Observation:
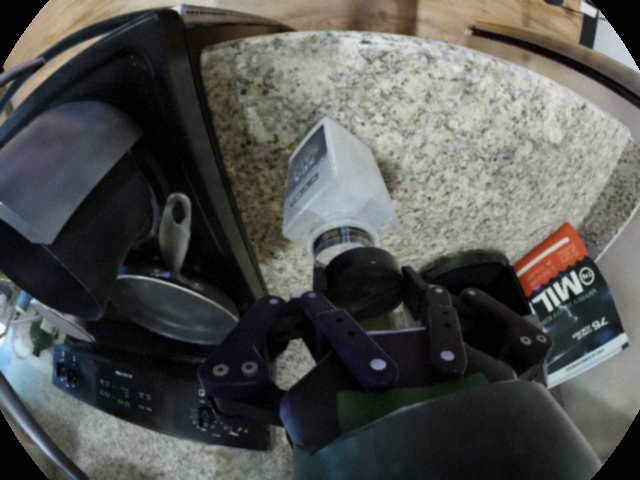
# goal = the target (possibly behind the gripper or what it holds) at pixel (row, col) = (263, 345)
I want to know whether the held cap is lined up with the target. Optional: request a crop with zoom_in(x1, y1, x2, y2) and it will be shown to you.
zoom_in(260, 170, 450, 360)
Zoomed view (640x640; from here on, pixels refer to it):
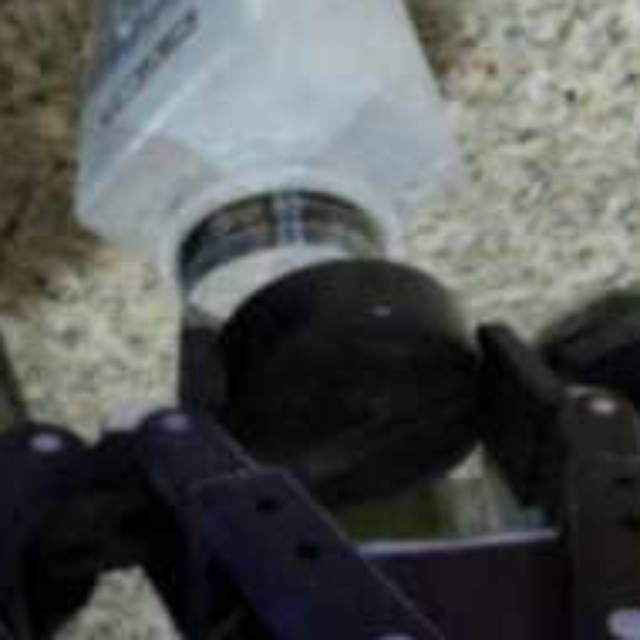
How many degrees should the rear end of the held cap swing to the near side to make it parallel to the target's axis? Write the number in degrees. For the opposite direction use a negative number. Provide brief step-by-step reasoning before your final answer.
If it were straight, the held cap would be seen about 58° from end-on
It's seen about 45° from end-on
Its rear end leans 58 - 45 = 13° to the near side, so its leading end points to the far side
Answer: -13
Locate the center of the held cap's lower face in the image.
(343, 361)
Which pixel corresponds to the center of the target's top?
(288, 315)
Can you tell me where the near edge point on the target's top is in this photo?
(274, 242)
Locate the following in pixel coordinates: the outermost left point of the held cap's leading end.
(213, 381)
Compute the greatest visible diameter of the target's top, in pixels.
228 px
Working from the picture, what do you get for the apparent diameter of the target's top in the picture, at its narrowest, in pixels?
133 px
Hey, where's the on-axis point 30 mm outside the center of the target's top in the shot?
(304, 439)
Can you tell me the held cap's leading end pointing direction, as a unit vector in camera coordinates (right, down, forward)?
[-0.01, -0.58, 0.82]
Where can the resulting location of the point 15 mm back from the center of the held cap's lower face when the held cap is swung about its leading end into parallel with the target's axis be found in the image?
(353, 424)
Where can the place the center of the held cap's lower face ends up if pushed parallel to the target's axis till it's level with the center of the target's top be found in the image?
(335, 313)
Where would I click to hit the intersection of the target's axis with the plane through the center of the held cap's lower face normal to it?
(295, 363)
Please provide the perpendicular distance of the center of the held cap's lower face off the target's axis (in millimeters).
10.1 mm
